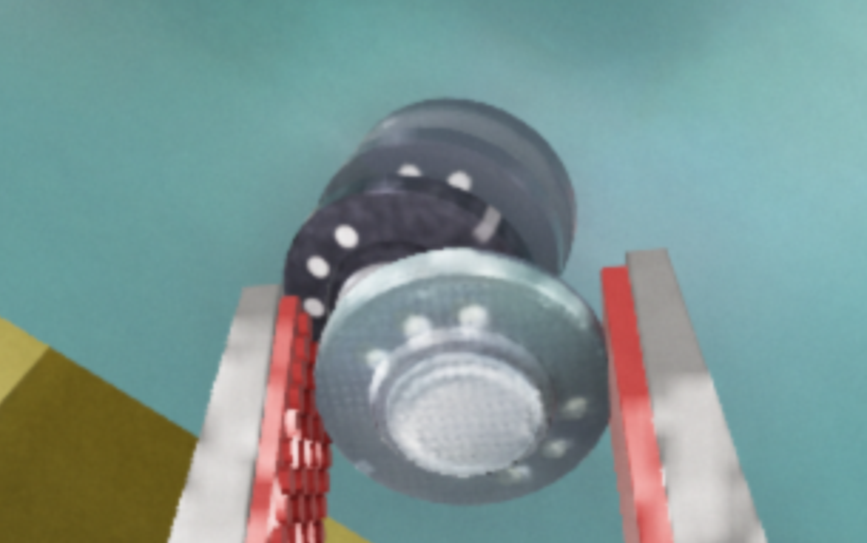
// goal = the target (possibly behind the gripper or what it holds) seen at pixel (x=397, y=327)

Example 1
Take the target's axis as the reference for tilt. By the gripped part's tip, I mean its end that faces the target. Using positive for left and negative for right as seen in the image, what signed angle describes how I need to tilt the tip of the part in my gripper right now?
-11°

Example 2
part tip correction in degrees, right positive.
11

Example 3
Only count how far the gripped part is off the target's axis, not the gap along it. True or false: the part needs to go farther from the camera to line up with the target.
True

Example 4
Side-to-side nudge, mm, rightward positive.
-10.1 mm
